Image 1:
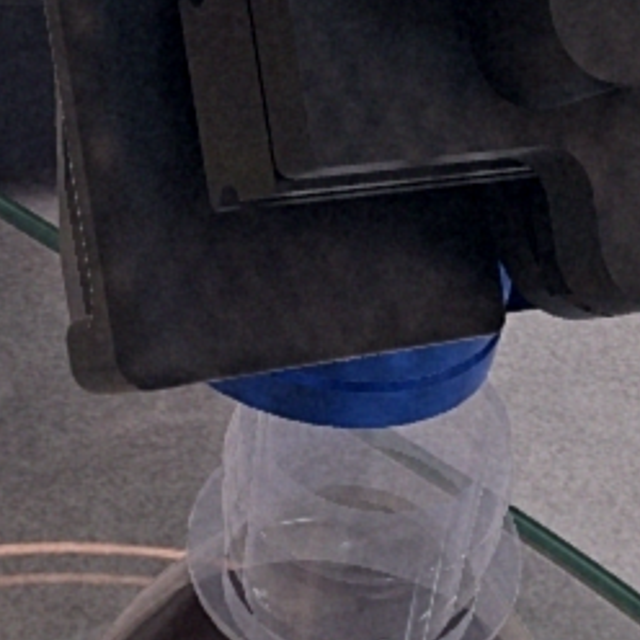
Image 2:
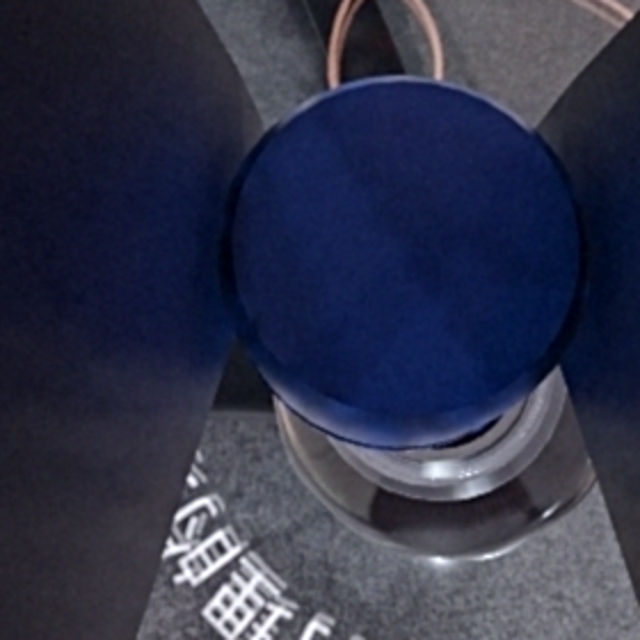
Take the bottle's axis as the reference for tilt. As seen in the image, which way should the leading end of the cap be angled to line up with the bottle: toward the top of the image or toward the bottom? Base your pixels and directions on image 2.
top
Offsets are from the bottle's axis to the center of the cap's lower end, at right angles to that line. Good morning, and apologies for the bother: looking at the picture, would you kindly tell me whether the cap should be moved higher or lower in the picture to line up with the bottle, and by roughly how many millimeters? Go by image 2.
Lower, by 6 mm
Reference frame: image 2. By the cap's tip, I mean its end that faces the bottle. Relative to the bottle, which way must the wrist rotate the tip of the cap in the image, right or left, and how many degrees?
Right, 7.0 degrees
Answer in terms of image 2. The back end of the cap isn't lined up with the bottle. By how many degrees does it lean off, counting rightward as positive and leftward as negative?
+7.0°
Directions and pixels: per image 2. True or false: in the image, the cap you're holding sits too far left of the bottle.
True
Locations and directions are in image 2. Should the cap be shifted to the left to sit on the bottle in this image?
No
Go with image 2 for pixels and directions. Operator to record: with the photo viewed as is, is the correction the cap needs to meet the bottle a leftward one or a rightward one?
Rightward
